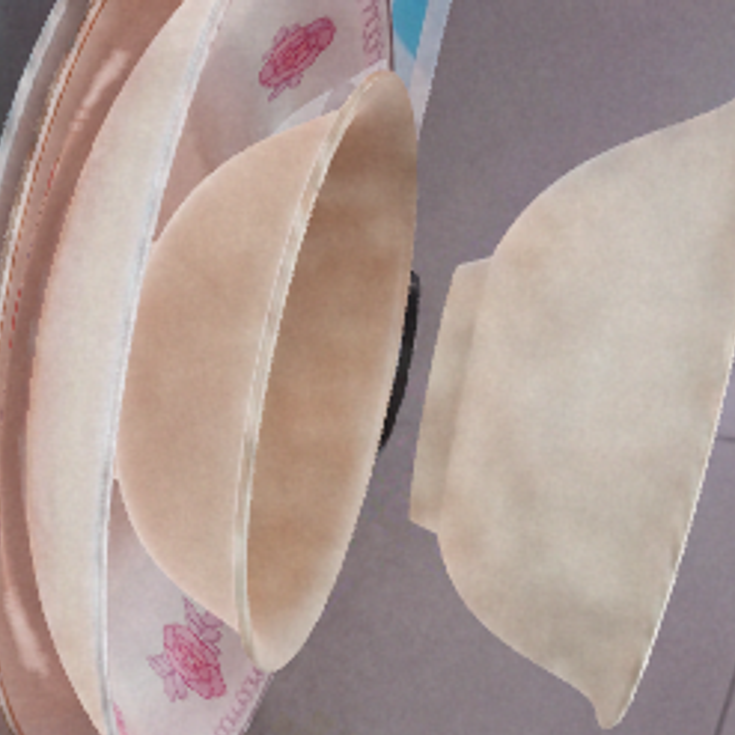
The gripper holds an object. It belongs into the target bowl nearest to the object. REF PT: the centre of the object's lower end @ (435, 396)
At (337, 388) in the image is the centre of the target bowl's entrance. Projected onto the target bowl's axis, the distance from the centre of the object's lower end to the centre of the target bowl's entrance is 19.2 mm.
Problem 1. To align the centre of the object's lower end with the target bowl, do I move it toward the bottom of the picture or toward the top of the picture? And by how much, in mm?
1.1 mm down
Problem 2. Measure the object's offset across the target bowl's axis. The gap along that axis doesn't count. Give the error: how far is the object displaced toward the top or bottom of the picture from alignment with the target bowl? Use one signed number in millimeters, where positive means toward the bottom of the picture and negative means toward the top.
-1.1 mm
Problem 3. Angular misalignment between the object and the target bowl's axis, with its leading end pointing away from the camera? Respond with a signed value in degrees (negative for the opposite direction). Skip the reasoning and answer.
-5
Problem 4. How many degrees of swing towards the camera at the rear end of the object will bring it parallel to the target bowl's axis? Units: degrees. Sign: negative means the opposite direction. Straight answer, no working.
5
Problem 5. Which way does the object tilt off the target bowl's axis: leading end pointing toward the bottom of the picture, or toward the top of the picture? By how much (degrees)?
3° down
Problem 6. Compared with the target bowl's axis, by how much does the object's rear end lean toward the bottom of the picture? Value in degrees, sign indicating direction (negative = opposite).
-3
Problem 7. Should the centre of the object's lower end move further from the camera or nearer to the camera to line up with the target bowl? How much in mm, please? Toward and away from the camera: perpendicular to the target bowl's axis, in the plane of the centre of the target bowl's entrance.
Can't tell exactly from this view: somewhere between 2.0 mm nearer and 10.0 mm further. I'd look again from closer, or from another side.
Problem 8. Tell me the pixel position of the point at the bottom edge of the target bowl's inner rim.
(281, 647)
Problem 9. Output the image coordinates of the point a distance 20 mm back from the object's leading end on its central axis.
(544, 407)
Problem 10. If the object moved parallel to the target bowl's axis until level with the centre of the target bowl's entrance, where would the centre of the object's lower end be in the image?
(337, 382)
